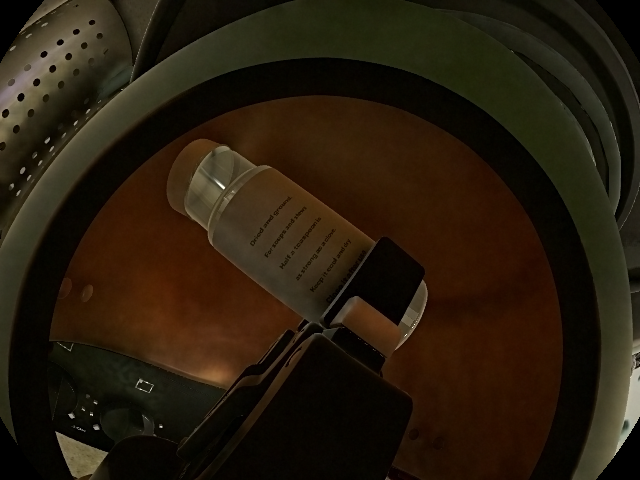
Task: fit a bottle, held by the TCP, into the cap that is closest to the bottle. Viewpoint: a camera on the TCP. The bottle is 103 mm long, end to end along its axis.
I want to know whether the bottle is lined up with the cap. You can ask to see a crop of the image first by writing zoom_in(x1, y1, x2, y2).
zoom_in(130, 50, 430, 350)
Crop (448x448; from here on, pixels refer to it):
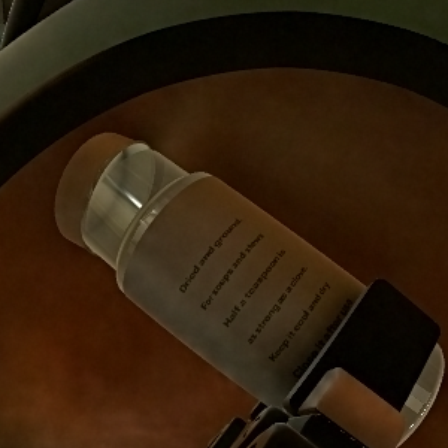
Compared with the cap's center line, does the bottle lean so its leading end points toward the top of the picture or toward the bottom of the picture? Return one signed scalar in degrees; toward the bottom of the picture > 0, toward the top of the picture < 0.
-12
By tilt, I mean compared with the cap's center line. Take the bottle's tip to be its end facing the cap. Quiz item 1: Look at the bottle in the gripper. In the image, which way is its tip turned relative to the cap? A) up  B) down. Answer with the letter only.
A
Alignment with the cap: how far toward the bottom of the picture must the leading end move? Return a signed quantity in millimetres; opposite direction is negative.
0
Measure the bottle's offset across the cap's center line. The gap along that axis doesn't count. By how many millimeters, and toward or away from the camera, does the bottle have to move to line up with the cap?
7 mm away from the camera.
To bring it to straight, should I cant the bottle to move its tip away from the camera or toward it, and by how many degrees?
Tip toward the camera, 2°
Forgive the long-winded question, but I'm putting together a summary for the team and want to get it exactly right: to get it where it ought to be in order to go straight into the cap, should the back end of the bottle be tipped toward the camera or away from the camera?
Away
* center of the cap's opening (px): (122, 199)
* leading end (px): (125, 200)
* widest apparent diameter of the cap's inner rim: 120 px
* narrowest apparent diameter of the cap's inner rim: 54 px
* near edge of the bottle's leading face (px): (96, 187)
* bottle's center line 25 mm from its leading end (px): (184, 247)
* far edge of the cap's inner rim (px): (143, 209)
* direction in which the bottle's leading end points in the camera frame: [-0.80, -0.60, 0.03]
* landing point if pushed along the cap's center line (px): (113, 195)
